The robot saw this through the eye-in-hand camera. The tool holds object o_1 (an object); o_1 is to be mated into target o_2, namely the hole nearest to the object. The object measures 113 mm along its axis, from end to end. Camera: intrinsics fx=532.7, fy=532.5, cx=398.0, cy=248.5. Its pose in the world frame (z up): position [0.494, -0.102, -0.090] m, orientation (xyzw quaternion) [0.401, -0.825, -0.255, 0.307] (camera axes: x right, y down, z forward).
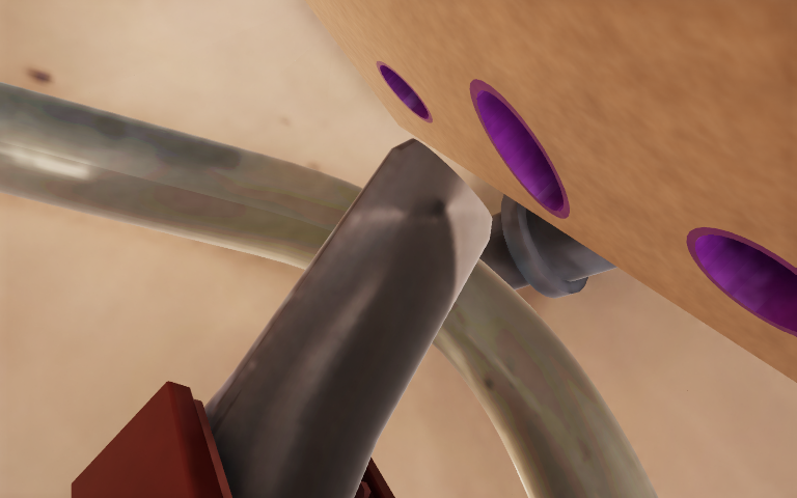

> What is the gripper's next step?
Swing the object's back end 13° up in the image and 5° away from the camera, pivoting on its leading end. Move the object 5.3 mm down in the image and 15.5 mm away from the camera. Then guide it straight in.
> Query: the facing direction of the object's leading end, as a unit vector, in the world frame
[0.09, -0.88, -0.46]
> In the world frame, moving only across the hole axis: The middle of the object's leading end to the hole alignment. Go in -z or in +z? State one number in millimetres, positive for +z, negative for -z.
-6.7
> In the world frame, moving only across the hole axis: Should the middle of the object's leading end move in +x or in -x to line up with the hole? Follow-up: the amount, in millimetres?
14.9 mm -x
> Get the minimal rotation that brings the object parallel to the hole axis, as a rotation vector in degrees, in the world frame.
[-13, 1, -5]
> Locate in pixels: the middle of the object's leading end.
[454, 183]
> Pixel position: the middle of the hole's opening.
[521, 156]
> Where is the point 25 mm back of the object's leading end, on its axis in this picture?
[377, 303]
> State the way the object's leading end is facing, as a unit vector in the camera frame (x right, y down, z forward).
[0.54, -0.84, 0.09]
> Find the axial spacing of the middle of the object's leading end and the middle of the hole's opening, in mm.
16.2
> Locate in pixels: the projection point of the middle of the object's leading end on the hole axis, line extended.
[465, 212]
